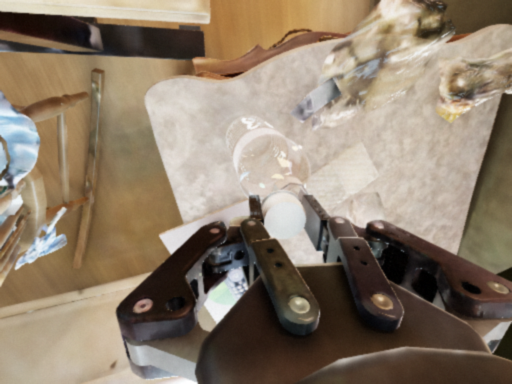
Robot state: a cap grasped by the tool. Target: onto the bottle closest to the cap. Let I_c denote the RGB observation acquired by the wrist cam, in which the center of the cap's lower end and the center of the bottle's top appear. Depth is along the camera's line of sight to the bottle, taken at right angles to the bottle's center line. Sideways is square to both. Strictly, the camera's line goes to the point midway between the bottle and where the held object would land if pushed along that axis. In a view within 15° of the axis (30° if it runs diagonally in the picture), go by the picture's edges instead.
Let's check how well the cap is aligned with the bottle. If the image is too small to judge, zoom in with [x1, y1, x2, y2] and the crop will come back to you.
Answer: [230, 140, 330, 240]
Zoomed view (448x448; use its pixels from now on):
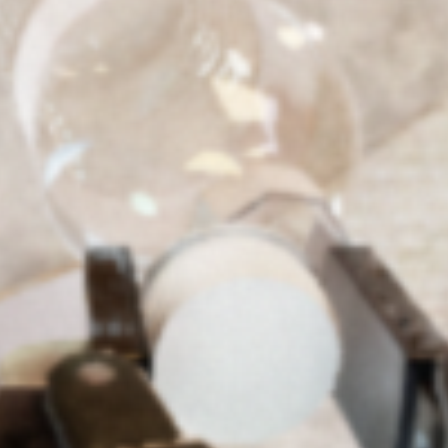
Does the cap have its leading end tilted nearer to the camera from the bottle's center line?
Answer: no
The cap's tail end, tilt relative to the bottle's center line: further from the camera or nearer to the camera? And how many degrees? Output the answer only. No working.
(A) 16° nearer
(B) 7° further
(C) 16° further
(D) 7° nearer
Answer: D
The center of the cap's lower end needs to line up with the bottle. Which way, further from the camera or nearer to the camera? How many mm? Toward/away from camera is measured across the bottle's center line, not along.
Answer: 0.4 mm nearer
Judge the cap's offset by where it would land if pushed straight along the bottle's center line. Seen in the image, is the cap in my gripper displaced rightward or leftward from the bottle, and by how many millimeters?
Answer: Leftward, 11.3 mm
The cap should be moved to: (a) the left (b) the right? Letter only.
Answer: b
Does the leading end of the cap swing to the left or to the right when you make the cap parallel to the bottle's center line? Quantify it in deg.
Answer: 4° left
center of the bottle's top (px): (277, 259)
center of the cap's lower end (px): (228, 315)
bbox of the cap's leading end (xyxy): [130, 223, 324, 400]
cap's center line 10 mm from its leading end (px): (239, 344)
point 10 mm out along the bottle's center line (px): (299, 288)
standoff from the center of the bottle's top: 5.1 mm
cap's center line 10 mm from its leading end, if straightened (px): (247, 348)
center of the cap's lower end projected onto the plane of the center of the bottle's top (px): (219, 299)
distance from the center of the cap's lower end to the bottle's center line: 11.3 mm
